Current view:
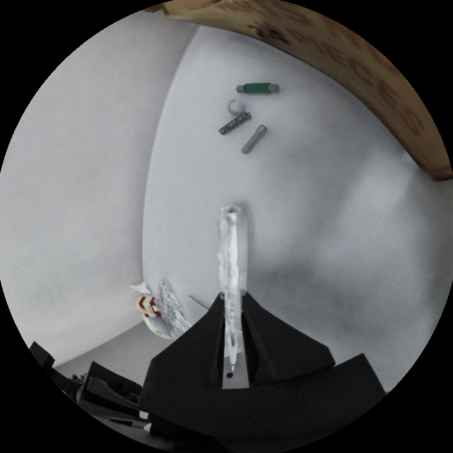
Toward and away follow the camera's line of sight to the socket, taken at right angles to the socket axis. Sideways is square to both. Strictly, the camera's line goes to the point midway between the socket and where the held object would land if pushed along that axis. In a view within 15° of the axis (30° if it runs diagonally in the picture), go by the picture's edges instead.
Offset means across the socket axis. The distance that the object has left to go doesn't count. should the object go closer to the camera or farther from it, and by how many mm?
farther from the camera, 3.6 mm

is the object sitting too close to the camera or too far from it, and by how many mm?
too close to the camera, 3.6 mm

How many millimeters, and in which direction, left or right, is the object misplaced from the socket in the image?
5.4 mm, right

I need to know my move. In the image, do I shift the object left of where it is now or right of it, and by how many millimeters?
Left of it, 5.4 mm

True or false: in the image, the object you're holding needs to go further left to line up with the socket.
True

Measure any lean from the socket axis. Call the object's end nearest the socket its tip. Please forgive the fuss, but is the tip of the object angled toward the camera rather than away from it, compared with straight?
No

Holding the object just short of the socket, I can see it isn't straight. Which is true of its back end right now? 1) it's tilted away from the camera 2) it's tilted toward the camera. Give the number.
2

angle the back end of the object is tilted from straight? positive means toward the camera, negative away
+11°

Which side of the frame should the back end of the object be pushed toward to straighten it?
Left

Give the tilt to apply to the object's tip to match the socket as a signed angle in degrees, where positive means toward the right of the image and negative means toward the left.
+17°
